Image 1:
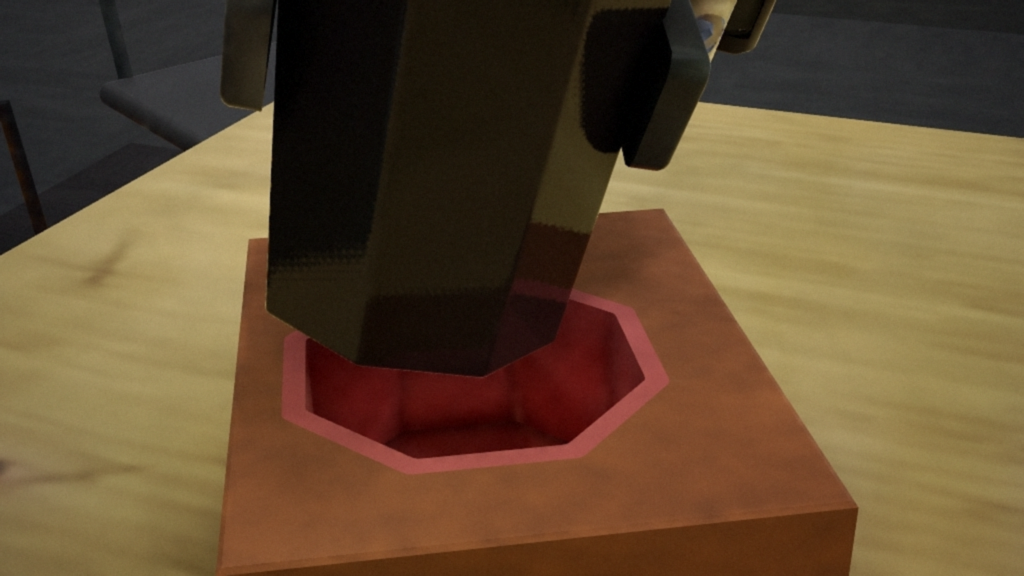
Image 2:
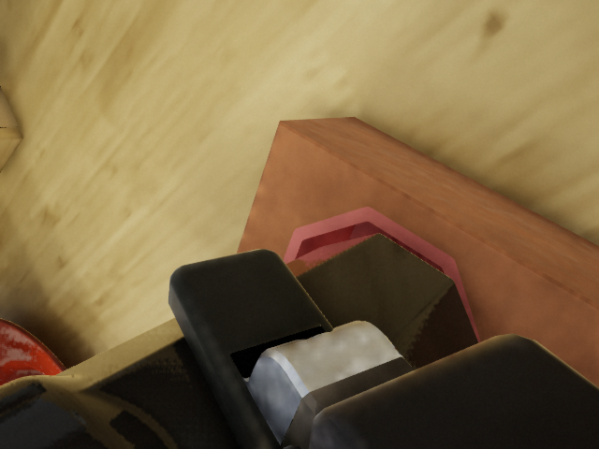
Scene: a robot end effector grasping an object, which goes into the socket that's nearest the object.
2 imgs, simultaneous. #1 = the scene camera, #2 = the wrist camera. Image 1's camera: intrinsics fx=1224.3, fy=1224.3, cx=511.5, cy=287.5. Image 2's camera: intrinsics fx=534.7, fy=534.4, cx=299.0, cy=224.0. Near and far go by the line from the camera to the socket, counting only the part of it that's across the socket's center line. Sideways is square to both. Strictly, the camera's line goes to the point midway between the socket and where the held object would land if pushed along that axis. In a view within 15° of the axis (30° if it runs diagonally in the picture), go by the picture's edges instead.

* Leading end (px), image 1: [409, 302]
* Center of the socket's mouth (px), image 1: [470, 358]
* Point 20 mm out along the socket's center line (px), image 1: [466, 257]
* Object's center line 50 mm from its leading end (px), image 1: [459, 30]
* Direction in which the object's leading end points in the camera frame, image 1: [-0.20, 0.88, 0.42]
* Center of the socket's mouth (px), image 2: [363, 325]
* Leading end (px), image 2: [386, 325]
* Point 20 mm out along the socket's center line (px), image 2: [325, 351]
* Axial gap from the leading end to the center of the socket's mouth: 8 mm
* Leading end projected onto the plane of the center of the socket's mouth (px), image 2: [400, 315]
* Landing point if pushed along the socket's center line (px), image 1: [411, 341]

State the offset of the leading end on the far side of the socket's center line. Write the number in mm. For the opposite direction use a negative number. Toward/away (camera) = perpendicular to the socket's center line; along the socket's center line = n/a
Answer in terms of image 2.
-12

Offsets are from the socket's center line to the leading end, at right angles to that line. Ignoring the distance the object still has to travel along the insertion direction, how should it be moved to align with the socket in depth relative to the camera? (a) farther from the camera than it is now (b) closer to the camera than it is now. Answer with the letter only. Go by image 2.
a

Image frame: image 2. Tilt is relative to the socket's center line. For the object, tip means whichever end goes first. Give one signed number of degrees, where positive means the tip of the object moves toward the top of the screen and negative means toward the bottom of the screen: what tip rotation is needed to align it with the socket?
-4.6

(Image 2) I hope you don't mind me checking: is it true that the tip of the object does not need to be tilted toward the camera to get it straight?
Yes

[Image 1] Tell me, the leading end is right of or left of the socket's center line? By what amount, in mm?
Left, 10 mm
